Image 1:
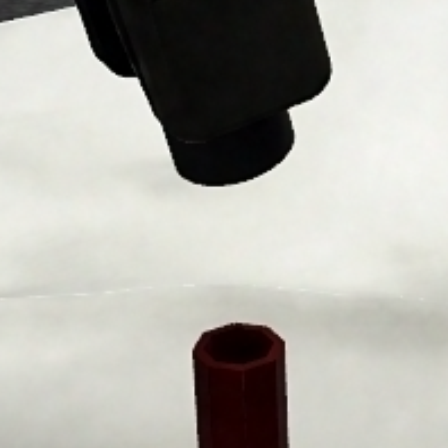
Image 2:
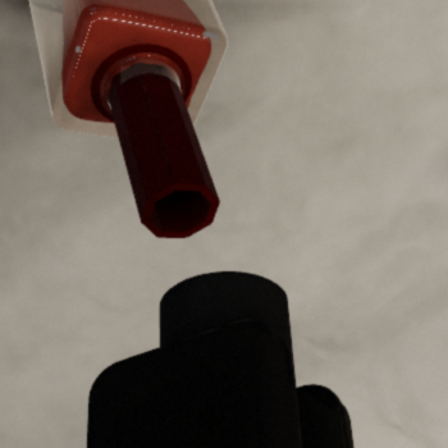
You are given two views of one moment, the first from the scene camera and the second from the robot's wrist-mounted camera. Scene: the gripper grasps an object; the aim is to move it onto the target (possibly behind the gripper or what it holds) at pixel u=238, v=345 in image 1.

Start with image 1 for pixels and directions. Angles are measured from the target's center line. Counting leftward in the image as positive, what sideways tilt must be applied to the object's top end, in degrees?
-12.0°

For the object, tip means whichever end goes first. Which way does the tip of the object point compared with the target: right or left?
Right

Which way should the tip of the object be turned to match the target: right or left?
Left

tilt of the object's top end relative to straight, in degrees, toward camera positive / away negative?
+7.4°

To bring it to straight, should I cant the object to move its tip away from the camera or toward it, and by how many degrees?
Tip toward the camera, 7.4°

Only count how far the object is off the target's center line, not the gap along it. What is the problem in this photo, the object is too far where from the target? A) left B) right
B

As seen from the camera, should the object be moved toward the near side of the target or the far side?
near
